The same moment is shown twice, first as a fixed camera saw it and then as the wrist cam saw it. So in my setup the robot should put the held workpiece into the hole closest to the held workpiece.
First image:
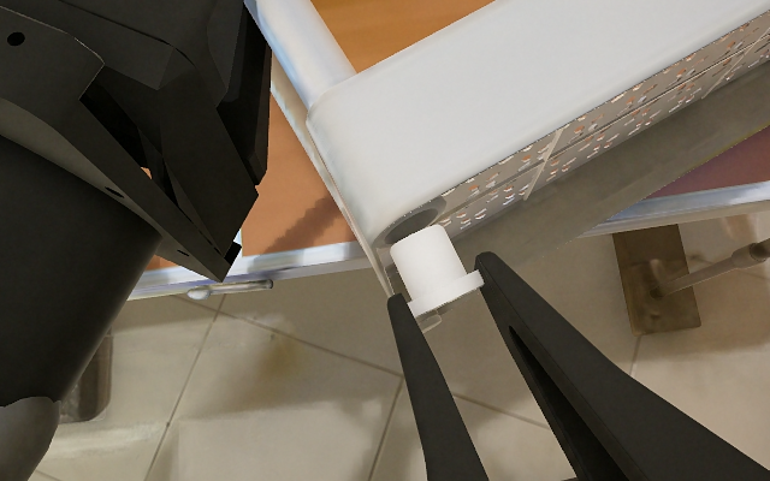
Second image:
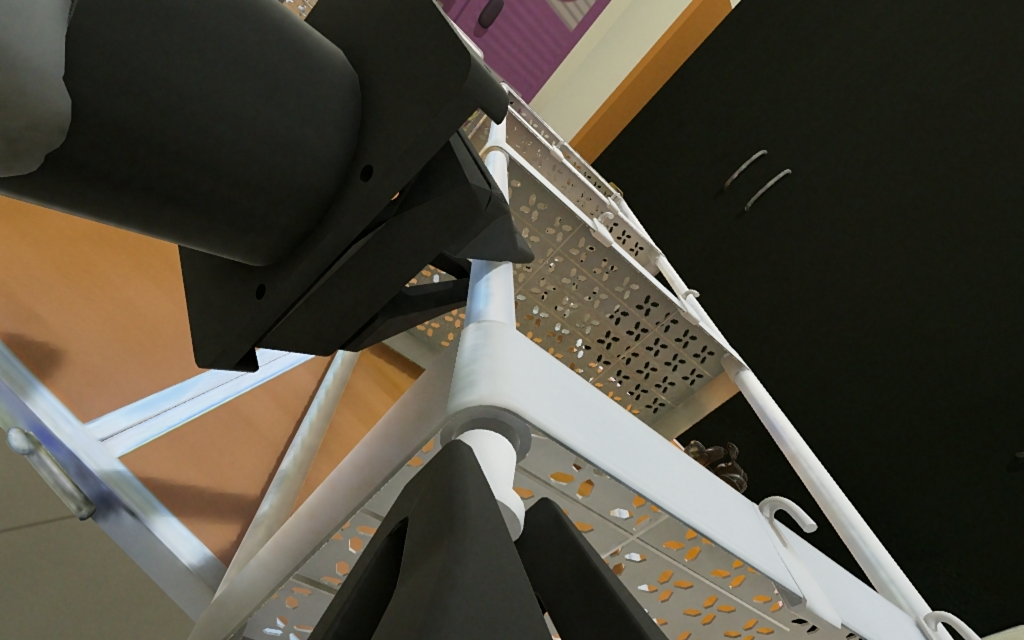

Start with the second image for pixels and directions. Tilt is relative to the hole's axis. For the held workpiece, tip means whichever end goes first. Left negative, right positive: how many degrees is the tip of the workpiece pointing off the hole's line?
8°

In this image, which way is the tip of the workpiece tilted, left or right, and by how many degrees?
Right, 8 degrees

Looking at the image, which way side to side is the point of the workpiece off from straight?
Right

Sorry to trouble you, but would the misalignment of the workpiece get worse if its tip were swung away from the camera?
No
